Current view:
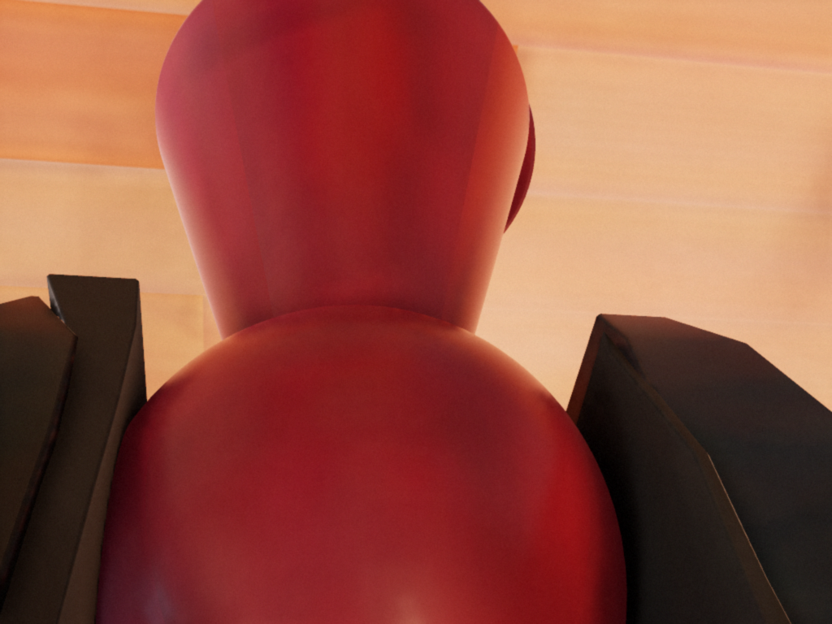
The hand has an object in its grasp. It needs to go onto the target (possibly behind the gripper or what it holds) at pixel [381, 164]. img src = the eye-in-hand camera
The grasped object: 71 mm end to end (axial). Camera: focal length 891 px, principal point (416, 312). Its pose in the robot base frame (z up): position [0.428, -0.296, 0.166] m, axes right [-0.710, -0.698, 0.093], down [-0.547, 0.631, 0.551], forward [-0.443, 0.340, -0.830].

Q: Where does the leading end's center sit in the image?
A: (345, 129)
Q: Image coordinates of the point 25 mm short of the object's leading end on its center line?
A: (349, 271)
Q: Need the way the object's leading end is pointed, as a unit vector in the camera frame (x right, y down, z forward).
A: [-0.07, -0.64, 0.77]
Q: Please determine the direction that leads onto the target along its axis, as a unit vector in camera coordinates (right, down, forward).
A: [-0.09, -0.55, 0.83]
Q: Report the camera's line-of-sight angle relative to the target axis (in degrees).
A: 24
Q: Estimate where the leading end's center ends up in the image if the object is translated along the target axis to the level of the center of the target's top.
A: (341, 79)
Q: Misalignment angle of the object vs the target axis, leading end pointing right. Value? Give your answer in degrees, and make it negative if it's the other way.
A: 2
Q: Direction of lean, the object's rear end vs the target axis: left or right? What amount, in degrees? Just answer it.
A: 2° left
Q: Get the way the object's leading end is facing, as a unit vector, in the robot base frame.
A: [0.06, -0.09, -0.99]
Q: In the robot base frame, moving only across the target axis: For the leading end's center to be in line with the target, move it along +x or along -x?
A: -x
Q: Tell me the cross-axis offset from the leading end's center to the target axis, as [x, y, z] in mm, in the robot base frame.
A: [-11.1, 4.9, 0.0]
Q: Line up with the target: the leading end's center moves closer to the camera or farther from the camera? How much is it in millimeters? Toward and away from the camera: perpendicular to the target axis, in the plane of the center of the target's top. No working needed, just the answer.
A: 12 mm farther
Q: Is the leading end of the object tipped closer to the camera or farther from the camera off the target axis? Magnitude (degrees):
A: 6° closer
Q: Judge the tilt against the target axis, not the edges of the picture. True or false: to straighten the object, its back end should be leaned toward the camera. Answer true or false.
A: true
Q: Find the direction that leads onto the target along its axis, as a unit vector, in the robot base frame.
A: [0.00, 0.00, -1.00]
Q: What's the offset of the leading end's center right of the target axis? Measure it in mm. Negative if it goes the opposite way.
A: -4
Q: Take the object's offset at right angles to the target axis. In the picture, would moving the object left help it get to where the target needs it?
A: No
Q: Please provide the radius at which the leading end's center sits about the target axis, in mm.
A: 12
